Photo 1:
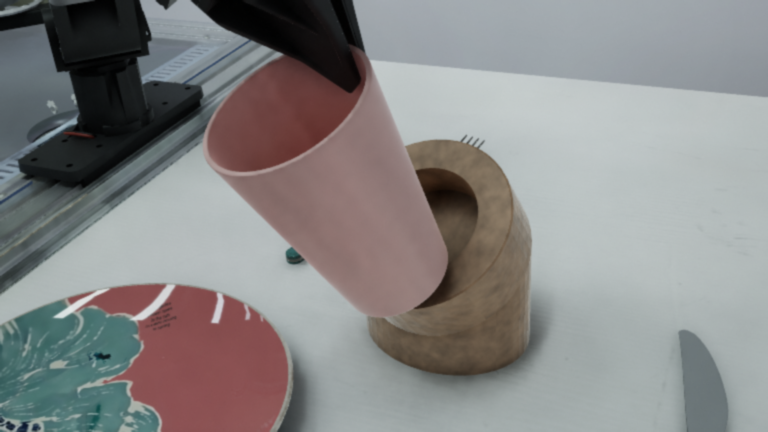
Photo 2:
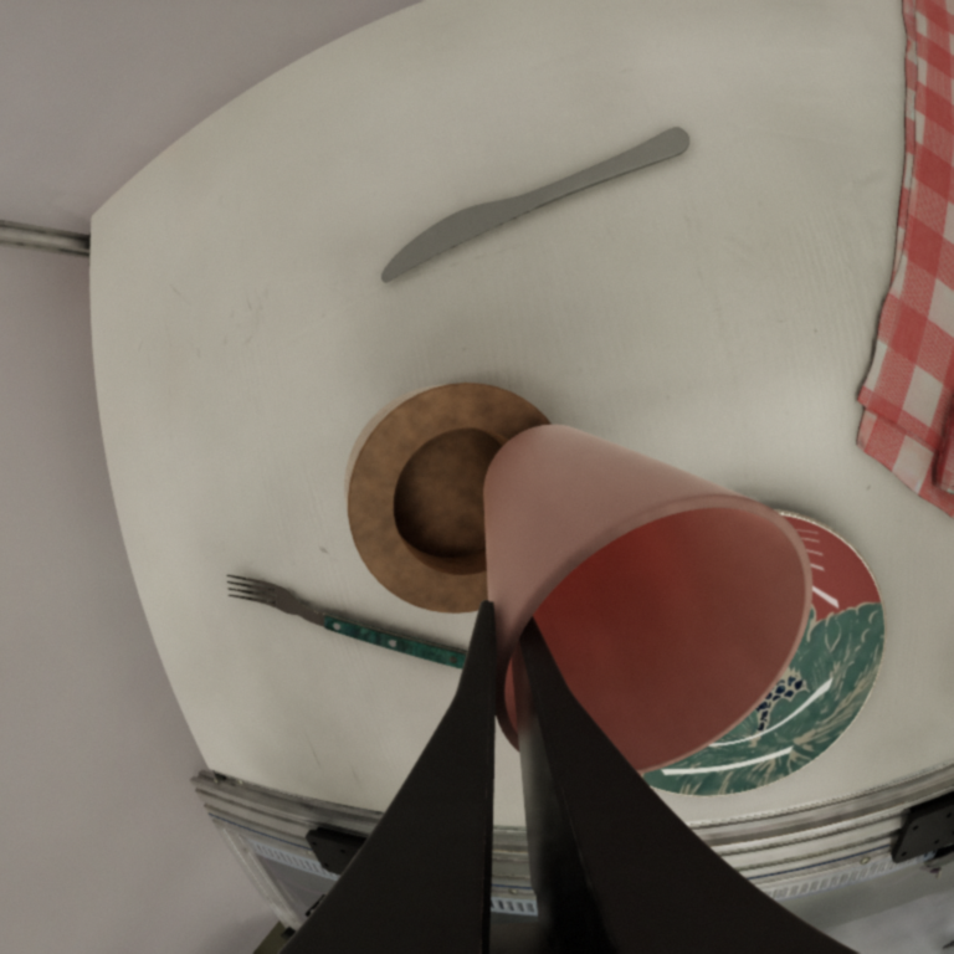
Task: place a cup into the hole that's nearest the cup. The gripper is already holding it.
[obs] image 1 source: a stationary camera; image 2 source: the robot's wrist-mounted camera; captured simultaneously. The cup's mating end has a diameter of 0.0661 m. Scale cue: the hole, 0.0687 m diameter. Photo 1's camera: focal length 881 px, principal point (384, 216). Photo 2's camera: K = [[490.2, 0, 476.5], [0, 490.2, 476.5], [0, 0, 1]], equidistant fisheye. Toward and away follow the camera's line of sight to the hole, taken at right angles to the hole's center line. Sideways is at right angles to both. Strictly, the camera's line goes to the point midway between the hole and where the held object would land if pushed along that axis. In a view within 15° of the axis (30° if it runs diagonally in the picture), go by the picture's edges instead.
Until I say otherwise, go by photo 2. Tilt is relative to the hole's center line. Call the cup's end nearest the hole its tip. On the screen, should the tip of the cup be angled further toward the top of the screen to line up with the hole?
No

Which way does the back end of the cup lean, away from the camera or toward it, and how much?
Toward the camera, 5.0 degrees.

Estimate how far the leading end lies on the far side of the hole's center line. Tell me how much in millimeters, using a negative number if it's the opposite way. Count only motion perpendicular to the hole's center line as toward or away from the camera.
28.1

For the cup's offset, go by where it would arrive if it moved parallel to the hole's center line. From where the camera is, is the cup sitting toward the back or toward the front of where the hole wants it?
back

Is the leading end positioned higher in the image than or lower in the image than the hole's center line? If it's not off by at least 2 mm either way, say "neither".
Higher

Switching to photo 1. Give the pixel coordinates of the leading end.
(397, 273)

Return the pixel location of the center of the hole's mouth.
(420, 220)

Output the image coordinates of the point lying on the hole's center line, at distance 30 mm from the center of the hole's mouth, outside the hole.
(401, 194)

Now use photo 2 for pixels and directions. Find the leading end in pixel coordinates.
(548, 488)

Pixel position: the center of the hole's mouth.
(468, 503)

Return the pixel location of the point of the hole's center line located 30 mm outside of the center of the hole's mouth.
(490, 519)

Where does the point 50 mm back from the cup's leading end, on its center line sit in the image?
(581, 533)

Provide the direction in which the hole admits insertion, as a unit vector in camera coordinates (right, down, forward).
[-0.30, -0.16, 0.94]

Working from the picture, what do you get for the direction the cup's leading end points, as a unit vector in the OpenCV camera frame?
[-0.11, -0.32, 0.94]

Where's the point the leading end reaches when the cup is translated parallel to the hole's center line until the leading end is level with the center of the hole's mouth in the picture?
(541, 485)

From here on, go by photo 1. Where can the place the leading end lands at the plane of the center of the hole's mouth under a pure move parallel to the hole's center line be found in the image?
(402, 278)

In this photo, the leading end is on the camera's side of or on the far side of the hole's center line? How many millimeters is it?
Camera's side, 22.9 mm

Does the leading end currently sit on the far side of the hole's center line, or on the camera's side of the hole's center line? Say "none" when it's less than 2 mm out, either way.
Camera's side
